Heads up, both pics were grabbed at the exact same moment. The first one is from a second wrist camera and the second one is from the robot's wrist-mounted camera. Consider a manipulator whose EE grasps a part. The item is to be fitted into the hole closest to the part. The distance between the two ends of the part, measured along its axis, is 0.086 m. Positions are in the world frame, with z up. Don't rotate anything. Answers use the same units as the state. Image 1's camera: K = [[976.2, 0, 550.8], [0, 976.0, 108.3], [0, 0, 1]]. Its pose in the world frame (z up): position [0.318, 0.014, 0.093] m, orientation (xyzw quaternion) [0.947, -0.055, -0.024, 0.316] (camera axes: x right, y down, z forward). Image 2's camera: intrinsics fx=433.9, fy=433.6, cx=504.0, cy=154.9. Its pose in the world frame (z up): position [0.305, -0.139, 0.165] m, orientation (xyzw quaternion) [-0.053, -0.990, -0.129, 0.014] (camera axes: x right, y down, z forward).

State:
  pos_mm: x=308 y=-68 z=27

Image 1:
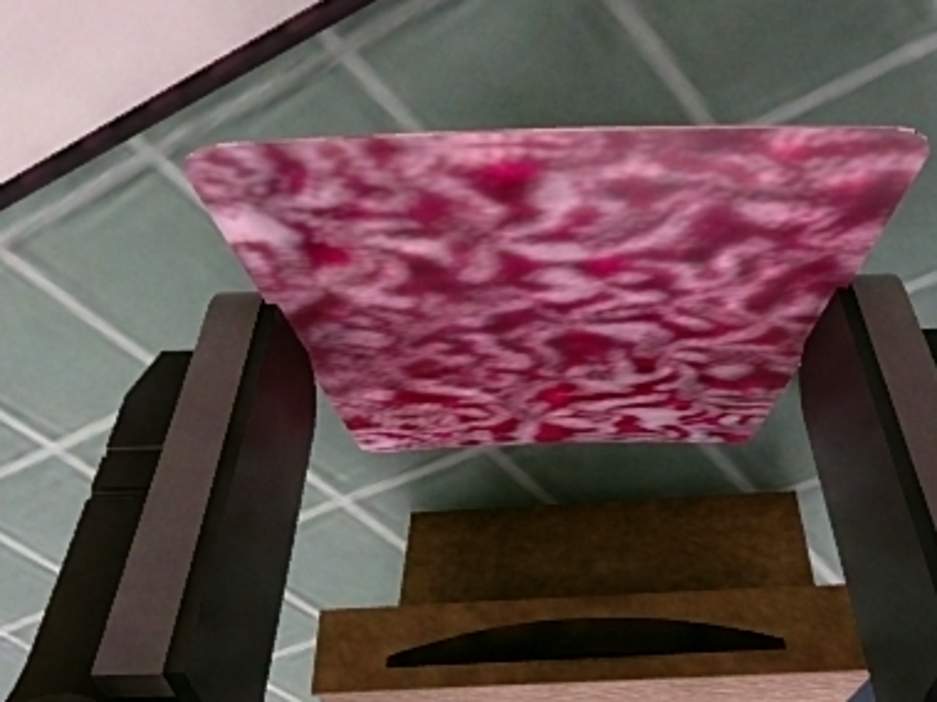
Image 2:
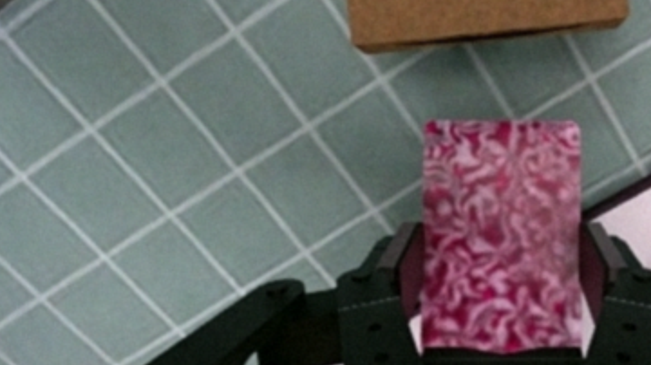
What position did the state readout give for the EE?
x=308 y=-68 z=27
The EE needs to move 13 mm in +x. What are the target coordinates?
x=321 y=-68 z=27
